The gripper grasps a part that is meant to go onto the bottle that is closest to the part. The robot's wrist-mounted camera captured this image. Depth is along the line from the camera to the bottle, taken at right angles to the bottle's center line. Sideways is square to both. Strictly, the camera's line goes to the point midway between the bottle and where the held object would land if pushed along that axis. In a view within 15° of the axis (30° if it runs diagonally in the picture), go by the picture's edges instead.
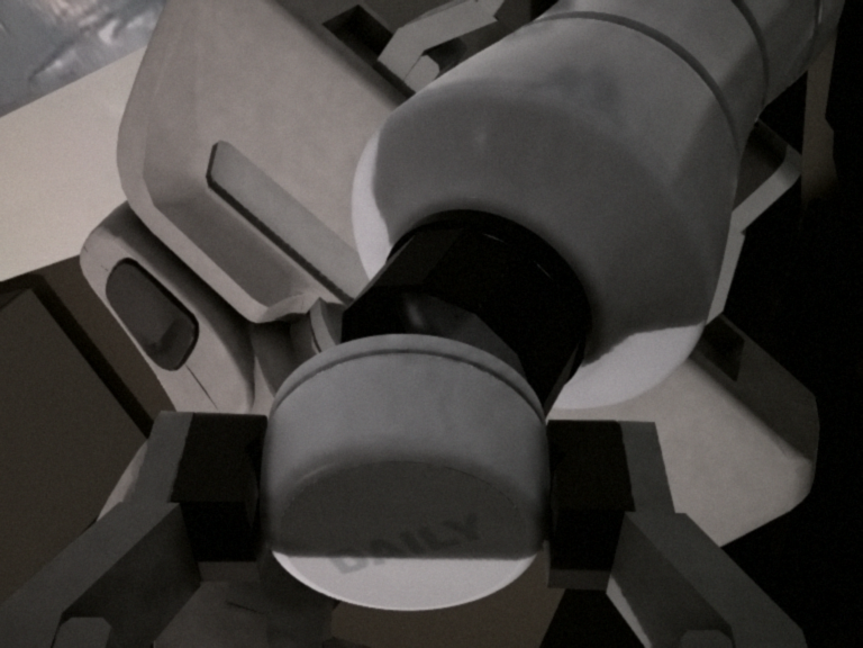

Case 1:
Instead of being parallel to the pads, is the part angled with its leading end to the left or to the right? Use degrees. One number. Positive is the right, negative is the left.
0

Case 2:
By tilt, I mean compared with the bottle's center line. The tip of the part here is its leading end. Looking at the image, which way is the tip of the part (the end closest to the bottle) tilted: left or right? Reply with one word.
left

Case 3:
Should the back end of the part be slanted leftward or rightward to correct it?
It should be slanted leftward.

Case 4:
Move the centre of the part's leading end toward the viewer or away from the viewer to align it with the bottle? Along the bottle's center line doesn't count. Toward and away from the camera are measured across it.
toward
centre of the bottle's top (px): [437, 377]
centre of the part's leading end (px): [407, 432]
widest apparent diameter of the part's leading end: 277 px
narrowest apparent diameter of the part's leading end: 184 px
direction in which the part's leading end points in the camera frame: [0.01, -0.68, 0.74]
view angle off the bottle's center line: 50°
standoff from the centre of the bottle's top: 0.010 m
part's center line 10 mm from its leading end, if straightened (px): [374, 480]
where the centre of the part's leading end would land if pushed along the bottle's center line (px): [437, 388]
